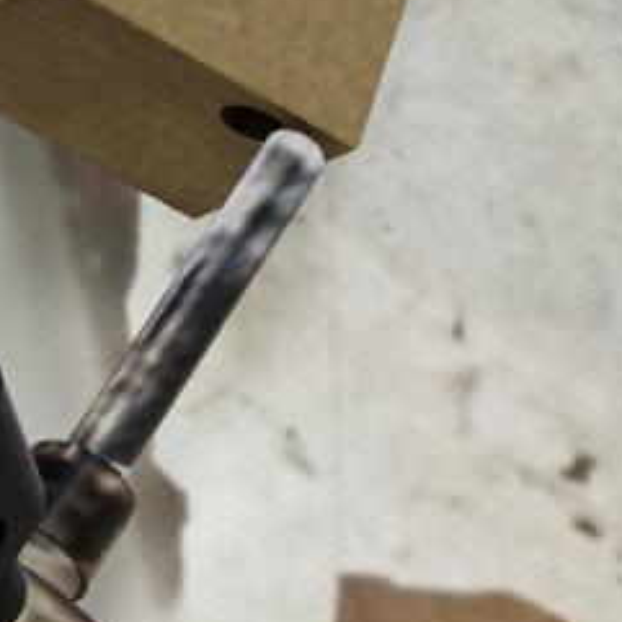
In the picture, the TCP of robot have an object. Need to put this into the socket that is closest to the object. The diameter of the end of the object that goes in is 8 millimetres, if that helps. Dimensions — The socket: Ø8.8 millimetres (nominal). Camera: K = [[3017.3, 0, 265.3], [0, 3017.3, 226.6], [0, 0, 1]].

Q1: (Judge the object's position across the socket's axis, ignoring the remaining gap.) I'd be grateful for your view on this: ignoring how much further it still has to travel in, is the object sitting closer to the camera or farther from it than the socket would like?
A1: closer

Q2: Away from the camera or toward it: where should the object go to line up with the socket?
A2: Away from it

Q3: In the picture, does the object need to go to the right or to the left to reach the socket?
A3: It needs to go to the left.

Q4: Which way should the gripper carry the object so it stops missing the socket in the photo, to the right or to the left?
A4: It should carry it to the left.

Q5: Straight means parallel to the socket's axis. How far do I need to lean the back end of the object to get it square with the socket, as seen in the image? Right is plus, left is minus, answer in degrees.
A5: 11°

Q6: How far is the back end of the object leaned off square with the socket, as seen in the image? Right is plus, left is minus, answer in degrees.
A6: -11°

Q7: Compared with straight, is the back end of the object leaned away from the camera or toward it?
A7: Toward the camera

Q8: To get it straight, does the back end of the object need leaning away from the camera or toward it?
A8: Away from the camera

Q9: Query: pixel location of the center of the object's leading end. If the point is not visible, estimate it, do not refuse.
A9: (298, 149)

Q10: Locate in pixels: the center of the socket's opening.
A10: (253, 123)

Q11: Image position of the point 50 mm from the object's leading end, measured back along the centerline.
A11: (111, 437)

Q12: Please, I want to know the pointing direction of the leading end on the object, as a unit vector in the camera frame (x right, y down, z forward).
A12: [0.43, -0.67, 0.60]

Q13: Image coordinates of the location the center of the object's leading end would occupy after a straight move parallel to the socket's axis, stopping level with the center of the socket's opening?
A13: (303, 135)

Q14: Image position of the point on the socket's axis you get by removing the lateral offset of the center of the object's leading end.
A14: (248, 138)
